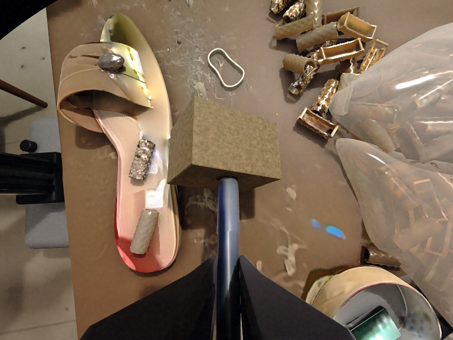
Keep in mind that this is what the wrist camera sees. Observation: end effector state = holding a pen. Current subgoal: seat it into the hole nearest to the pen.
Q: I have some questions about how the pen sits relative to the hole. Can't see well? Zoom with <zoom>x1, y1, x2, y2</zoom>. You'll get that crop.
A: <zoom>170, 150, 290, 270</zoom>
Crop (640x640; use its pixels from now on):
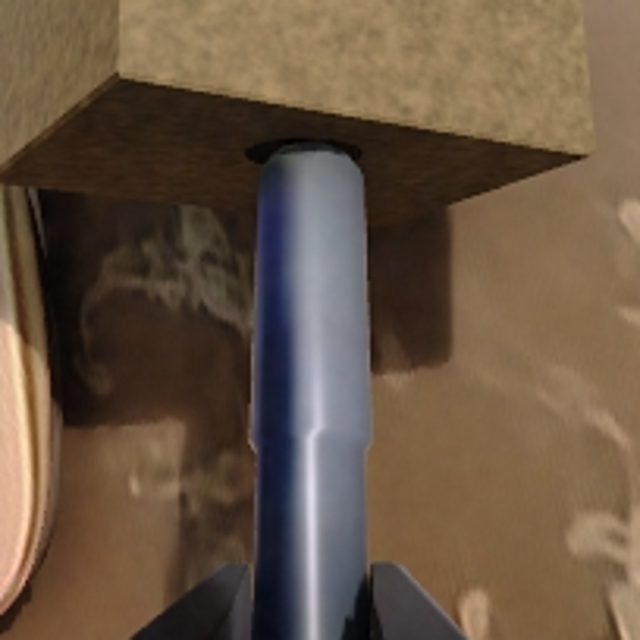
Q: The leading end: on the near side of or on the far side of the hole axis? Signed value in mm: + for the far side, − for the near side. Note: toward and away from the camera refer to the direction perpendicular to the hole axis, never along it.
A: -2.9
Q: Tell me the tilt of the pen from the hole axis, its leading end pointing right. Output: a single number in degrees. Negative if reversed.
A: 1
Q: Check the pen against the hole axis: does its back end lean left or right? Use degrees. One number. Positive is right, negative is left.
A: -1
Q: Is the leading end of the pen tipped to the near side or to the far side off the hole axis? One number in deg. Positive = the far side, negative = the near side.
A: 13
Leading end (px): (310, 161)
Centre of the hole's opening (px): (303, 154)
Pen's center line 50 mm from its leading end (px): (311, 599)
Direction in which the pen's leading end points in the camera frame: [0.00, -0.85, 0.52]
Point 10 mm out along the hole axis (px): (304, 232)
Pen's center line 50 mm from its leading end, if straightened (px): (318, 602)
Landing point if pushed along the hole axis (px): (310, 147)
